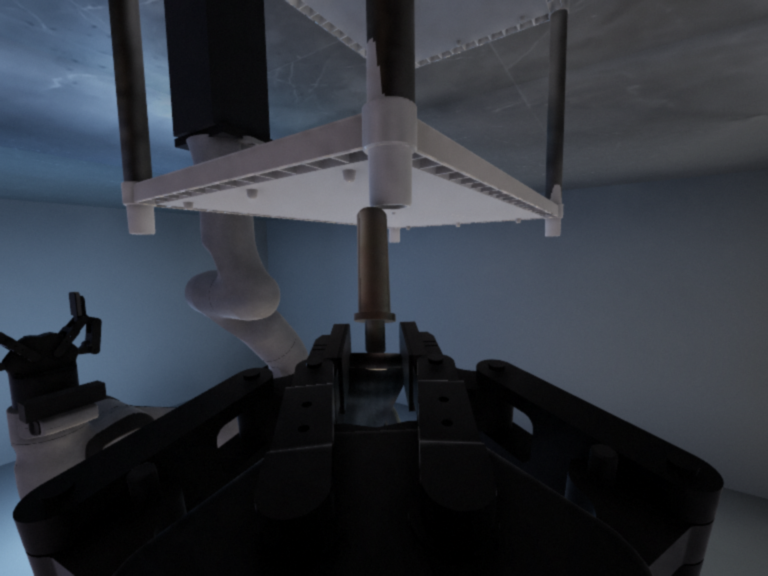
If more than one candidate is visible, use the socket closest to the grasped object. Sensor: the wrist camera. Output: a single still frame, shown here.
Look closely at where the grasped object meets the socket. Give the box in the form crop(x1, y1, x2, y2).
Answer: crop(280, 170, 430, 320)
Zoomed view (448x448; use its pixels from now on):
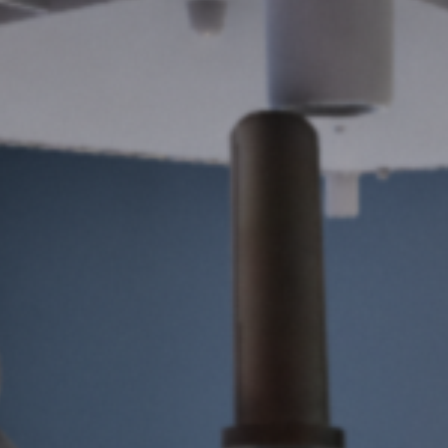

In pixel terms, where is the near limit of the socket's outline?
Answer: [331, 103]

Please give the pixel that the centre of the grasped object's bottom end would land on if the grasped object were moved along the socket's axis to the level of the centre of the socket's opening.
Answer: [273, 106]

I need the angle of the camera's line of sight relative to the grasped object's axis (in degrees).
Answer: 70

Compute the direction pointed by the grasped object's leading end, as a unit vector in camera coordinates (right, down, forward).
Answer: [0.00, -0.99, 0.13]

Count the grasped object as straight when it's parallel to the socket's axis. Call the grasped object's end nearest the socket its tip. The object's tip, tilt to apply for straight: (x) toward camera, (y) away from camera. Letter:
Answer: x

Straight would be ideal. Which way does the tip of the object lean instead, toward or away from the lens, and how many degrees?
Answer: Away from the lens, 13°

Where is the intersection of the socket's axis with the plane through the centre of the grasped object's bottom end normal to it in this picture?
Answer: [330, 124]

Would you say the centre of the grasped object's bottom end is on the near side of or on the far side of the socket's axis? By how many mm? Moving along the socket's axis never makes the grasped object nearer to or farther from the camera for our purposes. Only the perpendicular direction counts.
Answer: Hard to tell from this view: probably between 7.0 mm to the near side and 8.0 mm to the far side. I'd look again from closer, or from another side.

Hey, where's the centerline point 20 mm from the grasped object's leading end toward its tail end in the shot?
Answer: [272, 247]

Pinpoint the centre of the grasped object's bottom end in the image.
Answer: [273, 120]

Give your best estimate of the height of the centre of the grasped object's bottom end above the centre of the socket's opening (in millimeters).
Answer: 2.1

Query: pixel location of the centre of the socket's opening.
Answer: [330, 110]
